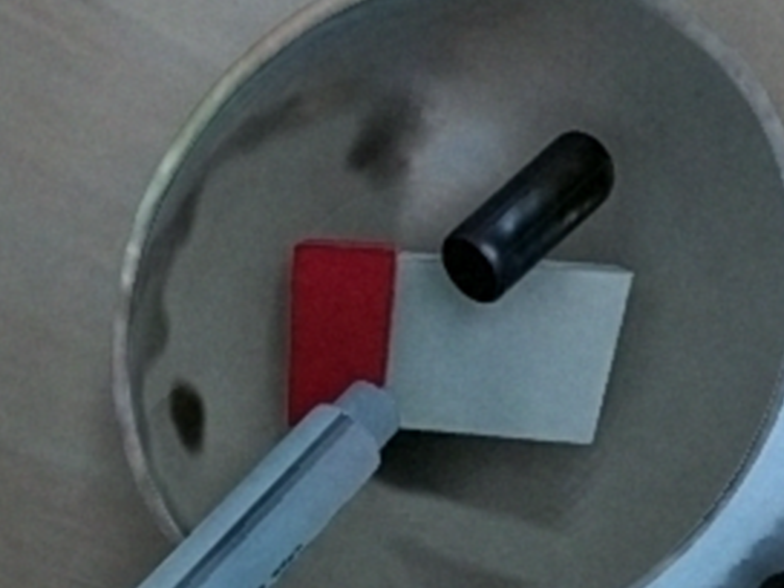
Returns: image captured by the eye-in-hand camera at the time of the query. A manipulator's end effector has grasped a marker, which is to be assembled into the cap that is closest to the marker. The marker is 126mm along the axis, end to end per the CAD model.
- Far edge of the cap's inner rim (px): [455, 285]
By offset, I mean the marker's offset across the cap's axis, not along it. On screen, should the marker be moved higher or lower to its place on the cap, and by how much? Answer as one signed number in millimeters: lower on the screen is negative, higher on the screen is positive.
+6.2 mm
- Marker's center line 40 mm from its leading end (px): [245, 545]
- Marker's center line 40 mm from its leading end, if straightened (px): [228, 540]
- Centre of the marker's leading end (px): [392, 388]
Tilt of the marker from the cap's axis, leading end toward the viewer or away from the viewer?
Away
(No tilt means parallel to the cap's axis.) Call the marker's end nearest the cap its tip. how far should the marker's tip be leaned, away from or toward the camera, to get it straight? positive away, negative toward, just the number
-12°
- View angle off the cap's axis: 59°
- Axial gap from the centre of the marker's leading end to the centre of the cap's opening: 25.0 mm
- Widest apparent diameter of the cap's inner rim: 71 px
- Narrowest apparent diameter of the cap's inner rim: 39 px
